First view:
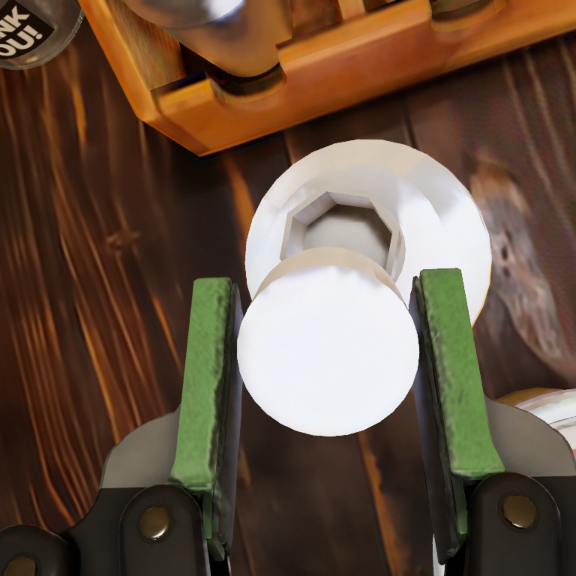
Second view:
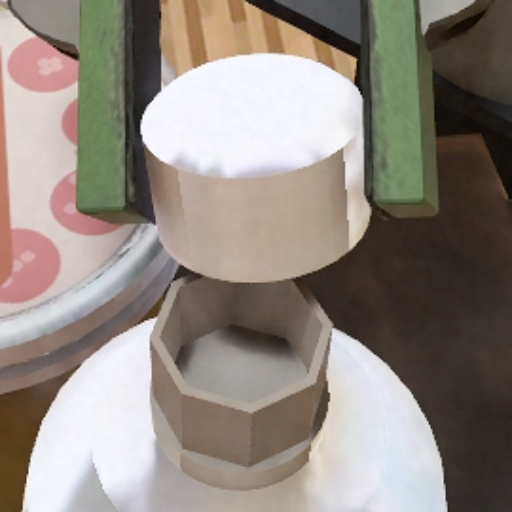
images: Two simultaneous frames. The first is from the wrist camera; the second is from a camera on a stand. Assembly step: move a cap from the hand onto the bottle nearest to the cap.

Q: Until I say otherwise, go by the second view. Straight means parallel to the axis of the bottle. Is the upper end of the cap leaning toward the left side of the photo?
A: Yes

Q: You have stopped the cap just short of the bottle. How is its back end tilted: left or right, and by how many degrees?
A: Left, 7°

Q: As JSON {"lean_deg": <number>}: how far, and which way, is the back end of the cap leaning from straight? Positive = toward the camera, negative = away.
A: {"lean_deg": -16}

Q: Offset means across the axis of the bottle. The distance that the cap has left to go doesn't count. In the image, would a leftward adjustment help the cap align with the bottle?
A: Yes

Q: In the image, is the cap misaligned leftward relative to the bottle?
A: No

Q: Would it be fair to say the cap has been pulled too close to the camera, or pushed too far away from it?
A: pushed

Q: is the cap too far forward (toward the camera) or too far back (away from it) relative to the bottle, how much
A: too far back, 17.1 mm

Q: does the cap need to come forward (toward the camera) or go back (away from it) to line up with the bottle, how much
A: forward, 17.1 mm
